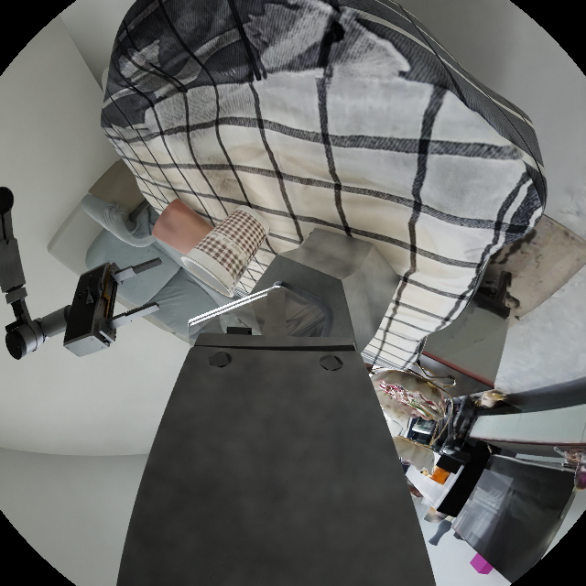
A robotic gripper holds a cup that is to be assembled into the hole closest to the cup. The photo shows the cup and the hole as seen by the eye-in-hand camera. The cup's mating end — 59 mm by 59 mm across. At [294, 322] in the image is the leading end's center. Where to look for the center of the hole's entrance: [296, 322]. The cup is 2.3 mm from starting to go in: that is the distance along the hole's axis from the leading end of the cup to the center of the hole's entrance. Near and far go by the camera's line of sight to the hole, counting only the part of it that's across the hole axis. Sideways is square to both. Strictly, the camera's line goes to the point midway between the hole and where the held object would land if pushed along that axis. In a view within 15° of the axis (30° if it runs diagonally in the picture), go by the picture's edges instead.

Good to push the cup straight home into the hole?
No. Twist the cup 3° counterclockwise, as seen from its tail end. Then guide it straight in.
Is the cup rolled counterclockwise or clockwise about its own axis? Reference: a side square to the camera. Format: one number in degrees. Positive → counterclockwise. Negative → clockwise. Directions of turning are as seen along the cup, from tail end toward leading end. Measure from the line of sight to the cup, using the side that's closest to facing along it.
35
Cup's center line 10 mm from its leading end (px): [287, 327]
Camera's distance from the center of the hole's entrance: 21.7 cm
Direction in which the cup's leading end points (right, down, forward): [0.62, -0.31, 0.72]
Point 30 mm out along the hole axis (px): [273, 337]
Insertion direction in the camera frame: [0.61, -0.30, 0.74]
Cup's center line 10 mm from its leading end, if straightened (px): [287, 327]
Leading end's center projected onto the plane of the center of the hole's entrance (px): [296, 321]
